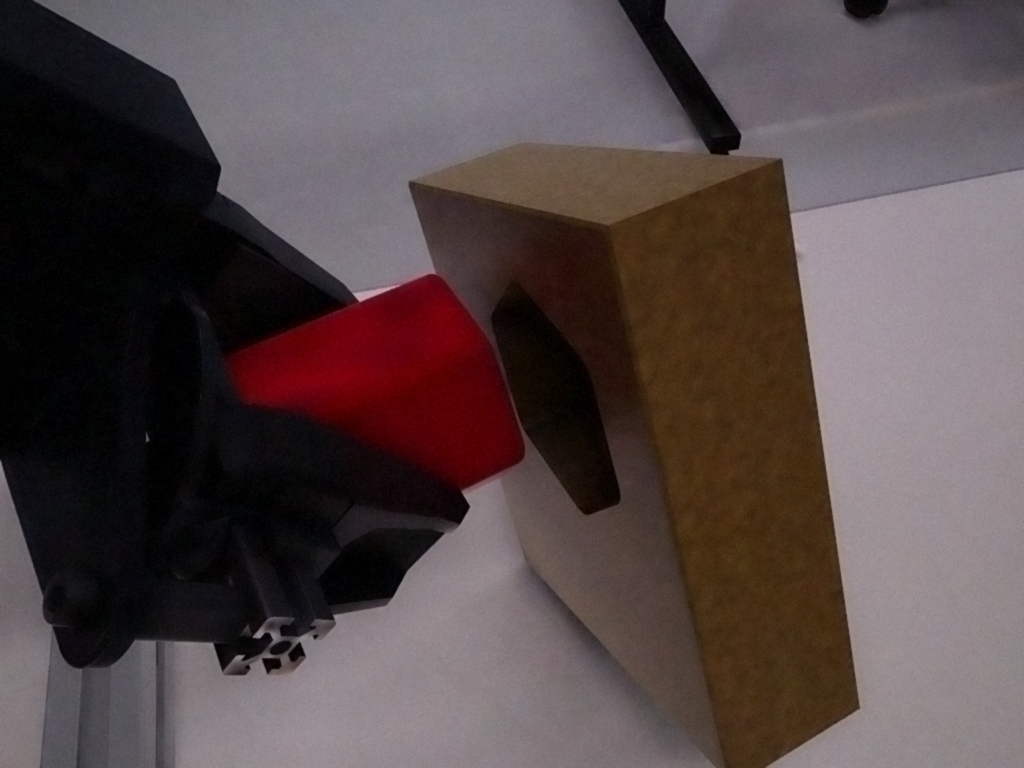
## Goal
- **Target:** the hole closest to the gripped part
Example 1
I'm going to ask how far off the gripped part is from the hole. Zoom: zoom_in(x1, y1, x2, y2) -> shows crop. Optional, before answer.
zoom_in(260, 140, 750, 630)
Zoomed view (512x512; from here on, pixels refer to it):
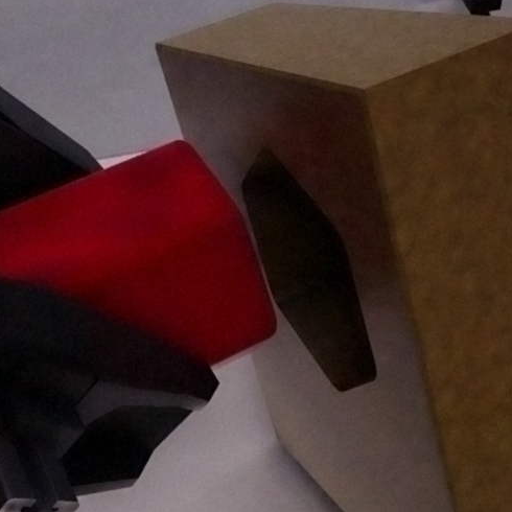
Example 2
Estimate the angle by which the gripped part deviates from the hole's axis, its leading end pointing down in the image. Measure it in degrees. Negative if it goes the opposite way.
-1
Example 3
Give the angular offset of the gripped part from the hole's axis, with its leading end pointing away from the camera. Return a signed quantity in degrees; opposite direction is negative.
-1
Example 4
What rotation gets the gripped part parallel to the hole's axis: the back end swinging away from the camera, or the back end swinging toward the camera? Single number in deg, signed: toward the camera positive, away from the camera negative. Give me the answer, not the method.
1
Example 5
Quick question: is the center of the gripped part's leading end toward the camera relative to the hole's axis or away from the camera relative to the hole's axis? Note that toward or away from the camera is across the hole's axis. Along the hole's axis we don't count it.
Away
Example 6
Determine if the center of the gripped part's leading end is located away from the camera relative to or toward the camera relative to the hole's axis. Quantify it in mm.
Away, 15.1 mm
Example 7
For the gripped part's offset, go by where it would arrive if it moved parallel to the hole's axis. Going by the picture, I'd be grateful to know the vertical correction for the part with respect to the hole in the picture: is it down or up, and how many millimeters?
Down, 10.2 mm
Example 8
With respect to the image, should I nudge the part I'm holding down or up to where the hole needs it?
down
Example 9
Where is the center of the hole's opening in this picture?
(303, 274)
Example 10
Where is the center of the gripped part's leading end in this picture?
(226, 244)
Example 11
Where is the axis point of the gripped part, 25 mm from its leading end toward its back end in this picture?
(100, 300)
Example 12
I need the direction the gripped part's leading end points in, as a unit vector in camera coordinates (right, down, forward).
[0.88, -0.40, 0.26]
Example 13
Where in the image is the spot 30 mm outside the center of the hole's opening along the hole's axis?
(140, 345)
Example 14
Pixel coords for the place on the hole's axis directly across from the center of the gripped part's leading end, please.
(269, 289)
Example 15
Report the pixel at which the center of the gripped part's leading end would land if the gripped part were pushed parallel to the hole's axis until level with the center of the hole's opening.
(257, 231)
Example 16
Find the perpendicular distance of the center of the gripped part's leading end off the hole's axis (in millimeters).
18.2 mm
